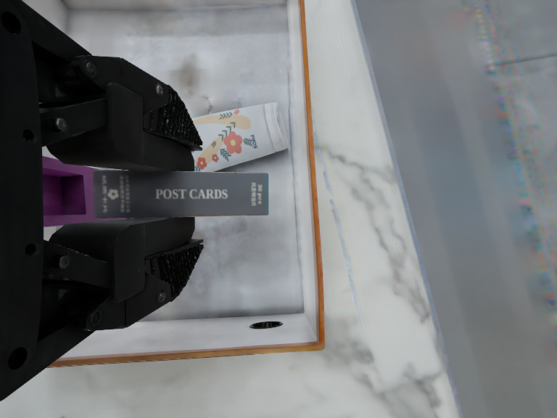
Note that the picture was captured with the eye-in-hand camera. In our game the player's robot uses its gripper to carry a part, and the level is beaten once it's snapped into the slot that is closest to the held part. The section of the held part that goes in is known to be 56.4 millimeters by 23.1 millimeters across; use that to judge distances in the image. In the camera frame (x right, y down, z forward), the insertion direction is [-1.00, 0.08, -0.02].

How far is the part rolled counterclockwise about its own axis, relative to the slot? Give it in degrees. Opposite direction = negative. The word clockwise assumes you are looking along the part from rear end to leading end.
3

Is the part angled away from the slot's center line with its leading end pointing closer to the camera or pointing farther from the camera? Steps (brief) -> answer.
If it were straight, the part would be seen about 64° from end-on
It's seen about 82° from end-on
Its rear end leans 82 - 64 = 18° farther from the camera, so its leading end points closer to the camera
Answer: Closer

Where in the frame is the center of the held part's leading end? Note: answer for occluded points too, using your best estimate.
x=102, y=194

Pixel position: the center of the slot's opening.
x=55, y=192

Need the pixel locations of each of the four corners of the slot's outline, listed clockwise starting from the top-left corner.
x=12, y=161, x=83, y=175, x=86, y=214, x=16, y=215

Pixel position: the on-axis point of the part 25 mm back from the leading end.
x=151, y=194

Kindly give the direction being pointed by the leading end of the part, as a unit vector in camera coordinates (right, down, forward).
[-0.95, 0.02, -0.33]

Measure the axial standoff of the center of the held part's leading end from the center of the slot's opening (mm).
24.9

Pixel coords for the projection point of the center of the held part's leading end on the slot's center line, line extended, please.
x=101, y=188

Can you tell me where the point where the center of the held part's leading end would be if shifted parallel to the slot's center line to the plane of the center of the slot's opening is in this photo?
x=56, y=198
